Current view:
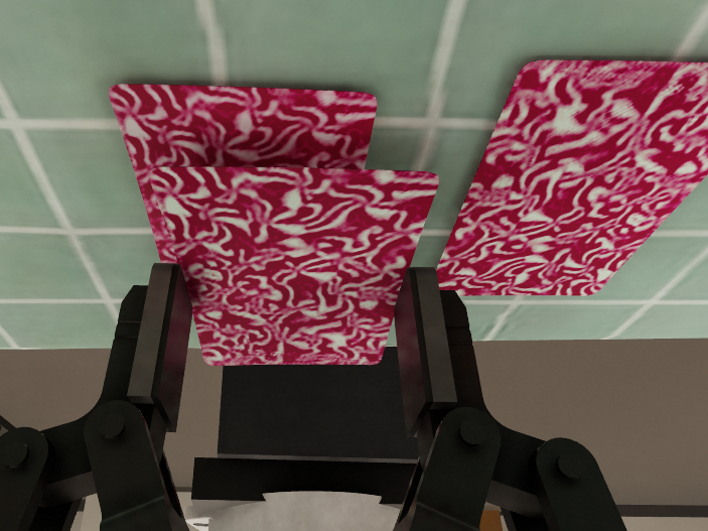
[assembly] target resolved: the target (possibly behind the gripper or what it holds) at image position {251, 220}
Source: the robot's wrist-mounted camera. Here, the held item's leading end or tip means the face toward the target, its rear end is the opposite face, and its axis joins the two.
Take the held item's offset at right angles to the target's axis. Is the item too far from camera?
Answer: Yes
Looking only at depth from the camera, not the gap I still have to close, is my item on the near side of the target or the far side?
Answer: It's on the far side.
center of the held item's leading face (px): [293, 283]
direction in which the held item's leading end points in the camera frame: [0.02, -0.87, 0.50]
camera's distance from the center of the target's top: 15.5 cm
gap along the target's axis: 20 mm
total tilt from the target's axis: 1°
